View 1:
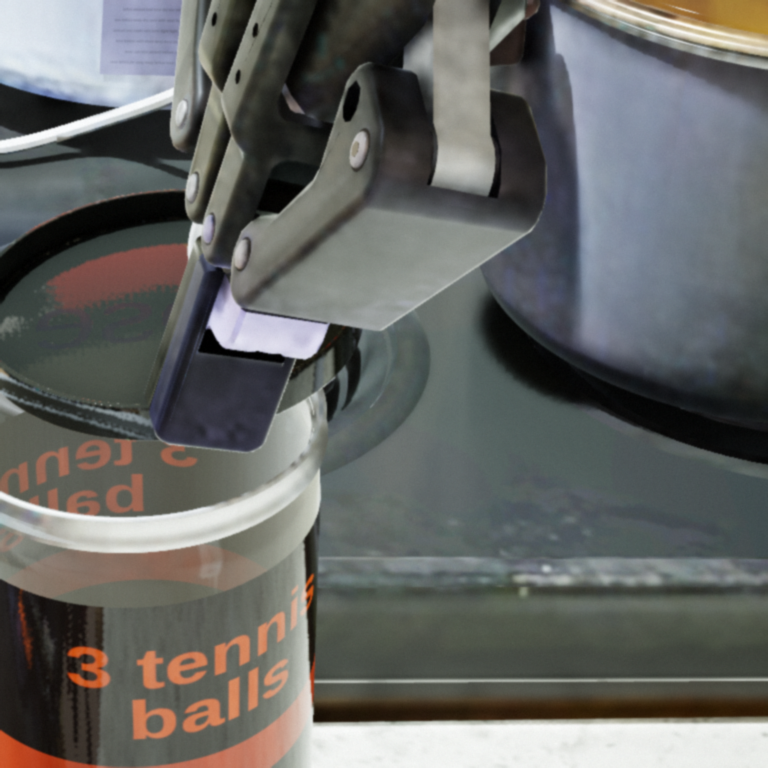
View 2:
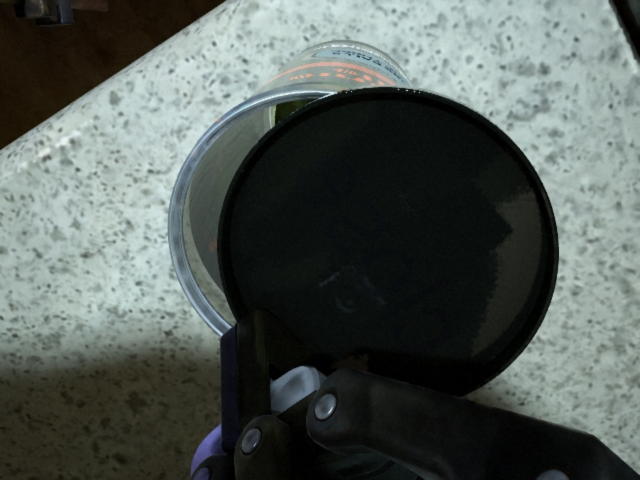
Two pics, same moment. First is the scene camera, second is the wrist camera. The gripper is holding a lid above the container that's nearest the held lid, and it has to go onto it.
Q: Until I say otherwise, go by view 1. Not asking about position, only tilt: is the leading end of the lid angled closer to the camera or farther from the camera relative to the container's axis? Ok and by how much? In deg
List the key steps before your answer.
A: Leading end at (171, 323)
10 mm back along its center line: (167, 281)
If it were straight, that would be at (171, 280)
The difference has a component of 1.3 px closer to the camera
At about 2.6 px/mm, that's 1.3 / 2.6 = 0.5 mm
Its back end leans asin(0.5 / 10) = 3° that way, so its leading end points farther from the camera
Answer: farther, 3 deg

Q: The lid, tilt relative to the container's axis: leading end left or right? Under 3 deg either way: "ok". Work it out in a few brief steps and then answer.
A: Leading end at (171, 323)
10 mm back along its center line: (167, 281)
If it were straight, that would be at (171, 280)
The difference has a component of 3.7 px left
At about 5.12 px/mm, that's 3.7 / 5.12 = 0.7 mm
Its back end leans asin(0.7 / 10) = 4° that way, so its leading end points right
Answer: right

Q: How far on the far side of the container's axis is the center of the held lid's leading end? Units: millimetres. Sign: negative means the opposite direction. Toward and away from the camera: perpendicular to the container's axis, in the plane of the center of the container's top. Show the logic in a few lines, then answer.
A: View 1: leading end at (171, 323), container at (132, 404)
View 2: leading end at (384, 249), container at (315, 242)
Let g be the gap along the axis, d the offset away from view 1's camera, and s the offset to the right in view 1
s ≈ 8.0 mm
In view 1 it looks 15.8 mm out along the axis: 0.83 g + 0.56 d - 0.01 s = 15.8
In view 2 it looks -1.7 mm out along the axis: 0.34 g - 0.67 d + 0.66 s = -1.7
Solving: g = 9.0 mm, d = 15.0 mm
Answer: 15.0
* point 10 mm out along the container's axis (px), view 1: (131, 361)
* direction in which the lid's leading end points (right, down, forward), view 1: [0.02, 0.80, 0.60]
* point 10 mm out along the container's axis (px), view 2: (312, 256)
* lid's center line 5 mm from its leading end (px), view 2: (382, 256)
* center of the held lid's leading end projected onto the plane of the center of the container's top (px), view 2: (383, 237)
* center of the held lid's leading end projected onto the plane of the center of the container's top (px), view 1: (172, 361)
